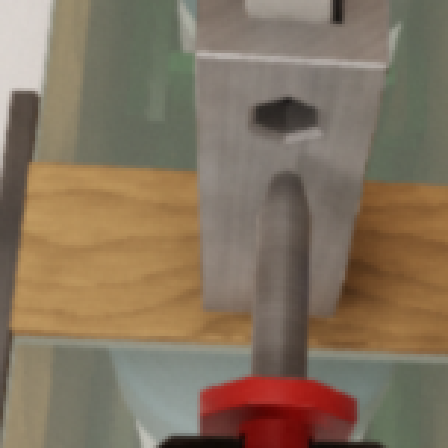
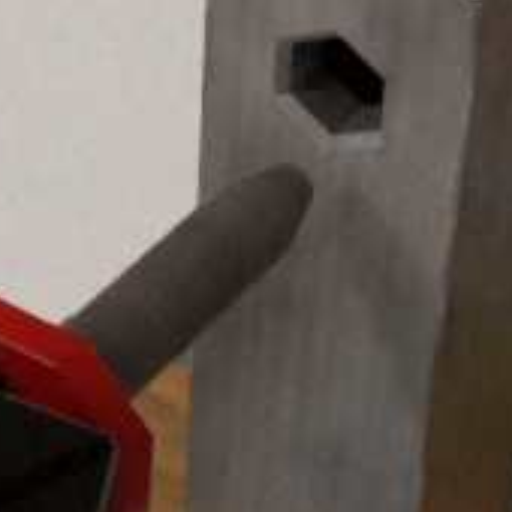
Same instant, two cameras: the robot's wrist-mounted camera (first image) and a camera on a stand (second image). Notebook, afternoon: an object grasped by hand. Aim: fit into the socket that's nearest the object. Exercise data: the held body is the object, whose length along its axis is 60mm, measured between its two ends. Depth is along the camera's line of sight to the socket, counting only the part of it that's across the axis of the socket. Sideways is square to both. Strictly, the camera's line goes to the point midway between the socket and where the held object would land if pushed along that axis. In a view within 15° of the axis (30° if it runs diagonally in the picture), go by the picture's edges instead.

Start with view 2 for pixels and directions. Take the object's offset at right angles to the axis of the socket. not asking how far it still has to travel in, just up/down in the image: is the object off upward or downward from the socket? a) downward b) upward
a
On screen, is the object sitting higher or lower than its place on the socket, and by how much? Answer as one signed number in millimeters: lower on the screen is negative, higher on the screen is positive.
-2.8 mm
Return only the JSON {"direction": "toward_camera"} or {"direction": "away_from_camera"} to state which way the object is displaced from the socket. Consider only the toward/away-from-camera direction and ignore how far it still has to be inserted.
{"direction": "away_from_camera"}
